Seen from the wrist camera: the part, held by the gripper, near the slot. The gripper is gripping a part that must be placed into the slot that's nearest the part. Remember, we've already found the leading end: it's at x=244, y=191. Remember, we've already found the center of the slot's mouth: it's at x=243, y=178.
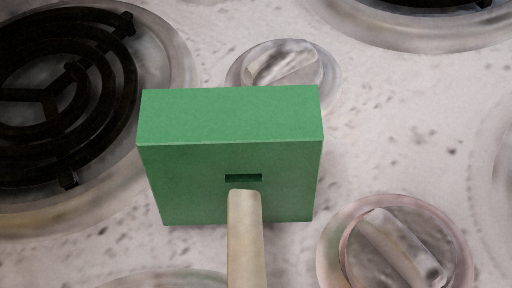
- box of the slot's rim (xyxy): [223, 173, 262, 182]
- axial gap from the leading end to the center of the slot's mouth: 6.6 mm
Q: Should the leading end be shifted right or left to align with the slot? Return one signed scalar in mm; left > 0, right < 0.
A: +0.2
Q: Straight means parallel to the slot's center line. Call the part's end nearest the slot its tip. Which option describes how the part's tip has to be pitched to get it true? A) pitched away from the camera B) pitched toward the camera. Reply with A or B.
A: A
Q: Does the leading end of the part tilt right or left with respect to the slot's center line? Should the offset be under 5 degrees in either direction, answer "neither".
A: neither
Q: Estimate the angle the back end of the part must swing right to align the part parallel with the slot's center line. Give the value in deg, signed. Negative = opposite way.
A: +1
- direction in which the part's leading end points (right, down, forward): [-0.01, -0.85, 0.52]
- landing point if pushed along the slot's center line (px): x=244, y=174
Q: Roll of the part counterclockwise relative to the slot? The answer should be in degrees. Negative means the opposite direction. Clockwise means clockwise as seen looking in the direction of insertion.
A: -10
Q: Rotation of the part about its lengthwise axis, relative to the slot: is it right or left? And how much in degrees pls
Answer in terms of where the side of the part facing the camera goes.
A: right, 10 degrees
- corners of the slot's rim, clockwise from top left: x=223, y=174, x=262, y=173, x=262, y=181, x=224, y=182
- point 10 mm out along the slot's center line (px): x=243, y=204
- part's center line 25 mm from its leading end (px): x=244, y=267
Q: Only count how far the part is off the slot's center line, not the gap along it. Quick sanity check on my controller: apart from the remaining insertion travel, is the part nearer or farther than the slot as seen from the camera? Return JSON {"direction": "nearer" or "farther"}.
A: {"direction": "nearer"}
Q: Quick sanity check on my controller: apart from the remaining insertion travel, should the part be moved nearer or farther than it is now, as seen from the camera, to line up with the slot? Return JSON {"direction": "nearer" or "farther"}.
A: {"direction": "farther"}
